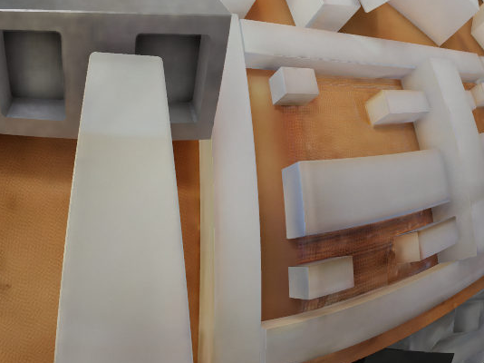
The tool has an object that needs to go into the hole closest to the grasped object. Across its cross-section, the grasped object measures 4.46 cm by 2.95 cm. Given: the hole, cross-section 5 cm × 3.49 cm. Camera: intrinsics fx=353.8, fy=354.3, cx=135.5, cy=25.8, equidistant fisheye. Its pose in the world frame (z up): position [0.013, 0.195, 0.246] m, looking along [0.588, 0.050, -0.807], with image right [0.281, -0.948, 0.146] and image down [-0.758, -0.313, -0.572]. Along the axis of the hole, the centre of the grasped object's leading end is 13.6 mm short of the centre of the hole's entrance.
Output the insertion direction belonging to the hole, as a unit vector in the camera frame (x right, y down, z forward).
[-0.03, -0.37, 0.93]
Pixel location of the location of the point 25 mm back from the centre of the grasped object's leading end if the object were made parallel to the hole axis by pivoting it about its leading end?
(122, 127)
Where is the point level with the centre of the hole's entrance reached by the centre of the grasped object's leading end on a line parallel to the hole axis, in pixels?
(122, 77)
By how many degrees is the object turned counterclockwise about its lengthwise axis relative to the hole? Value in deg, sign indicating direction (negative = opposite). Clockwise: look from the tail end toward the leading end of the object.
-2.8
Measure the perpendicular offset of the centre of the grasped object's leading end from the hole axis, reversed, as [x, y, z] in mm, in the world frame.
[5.6, -22.1, 0.4]
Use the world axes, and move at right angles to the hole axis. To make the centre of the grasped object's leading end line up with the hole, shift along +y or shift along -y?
-y
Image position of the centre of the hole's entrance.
(169, 81)
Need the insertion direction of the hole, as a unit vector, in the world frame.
[0.82, 0.20, -0.54]
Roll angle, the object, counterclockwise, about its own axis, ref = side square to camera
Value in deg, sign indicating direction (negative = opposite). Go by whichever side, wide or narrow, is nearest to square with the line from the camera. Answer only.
-3.1
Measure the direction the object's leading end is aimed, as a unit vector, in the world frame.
[0.90, 0.22, -0.38]
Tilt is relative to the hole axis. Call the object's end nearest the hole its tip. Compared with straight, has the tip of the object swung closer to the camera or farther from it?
closer
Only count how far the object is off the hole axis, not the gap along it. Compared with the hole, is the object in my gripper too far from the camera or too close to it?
It's too close to the camera.
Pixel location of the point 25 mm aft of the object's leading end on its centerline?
(121, 136)
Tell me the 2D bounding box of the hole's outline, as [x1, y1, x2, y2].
[131, 33, 211, 122]
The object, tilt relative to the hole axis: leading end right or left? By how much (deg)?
2.4° right
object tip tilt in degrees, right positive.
2.4
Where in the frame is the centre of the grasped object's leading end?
(122, 92)
